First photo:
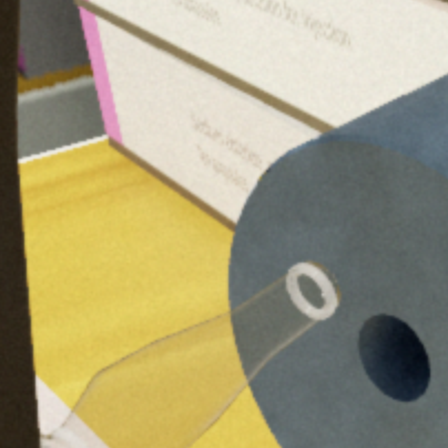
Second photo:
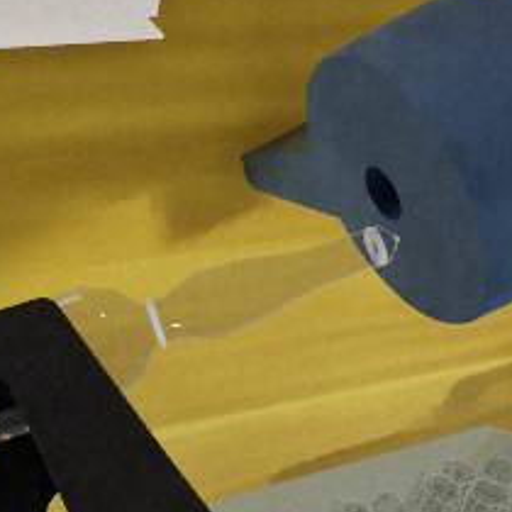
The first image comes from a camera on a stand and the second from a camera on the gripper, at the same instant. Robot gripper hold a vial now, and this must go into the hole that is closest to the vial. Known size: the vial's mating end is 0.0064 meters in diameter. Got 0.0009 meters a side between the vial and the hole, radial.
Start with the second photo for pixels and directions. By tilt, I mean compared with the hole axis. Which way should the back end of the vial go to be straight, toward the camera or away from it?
Toward the camera, by 3°.
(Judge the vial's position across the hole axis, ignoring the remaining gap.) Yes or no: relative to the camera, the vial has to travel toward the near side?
No
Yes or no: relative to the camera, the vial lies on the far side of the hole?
No
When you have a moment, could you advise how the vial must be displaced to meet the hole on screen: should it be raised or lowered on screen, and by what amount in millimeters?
Raised, 6.1 mm
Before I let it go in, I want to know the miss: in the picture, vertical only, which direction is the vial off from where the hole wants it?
Down
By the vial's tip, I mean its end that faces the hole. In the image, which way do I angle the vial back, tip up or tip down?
Tip up
